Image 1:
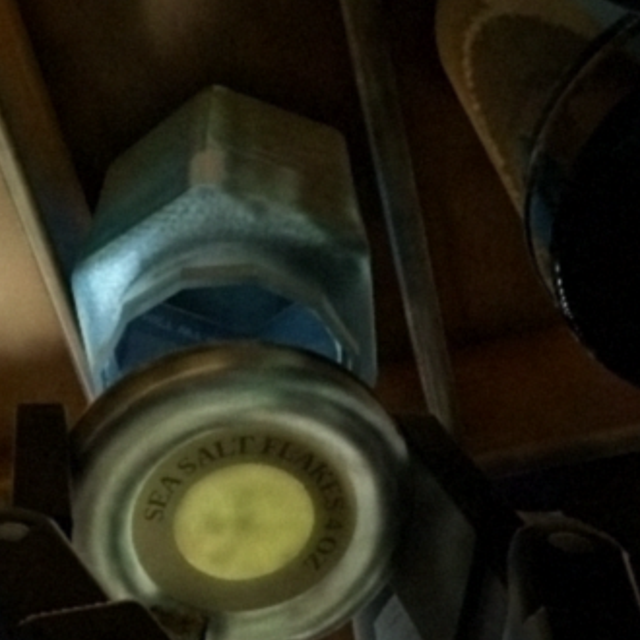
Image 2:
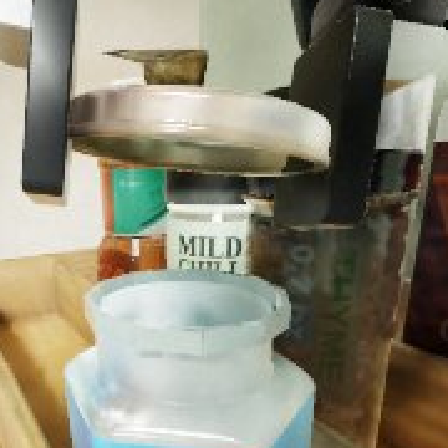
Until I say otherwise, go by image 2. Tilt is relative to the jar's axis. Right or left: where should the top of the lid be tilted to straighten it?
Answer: left
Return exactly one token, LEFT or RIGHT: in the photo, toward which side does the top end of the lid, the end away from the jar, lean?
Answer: RIGHT
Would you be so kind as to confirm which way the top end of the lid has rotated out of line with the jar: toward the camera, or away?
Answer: Away
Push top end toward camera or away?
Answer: toward
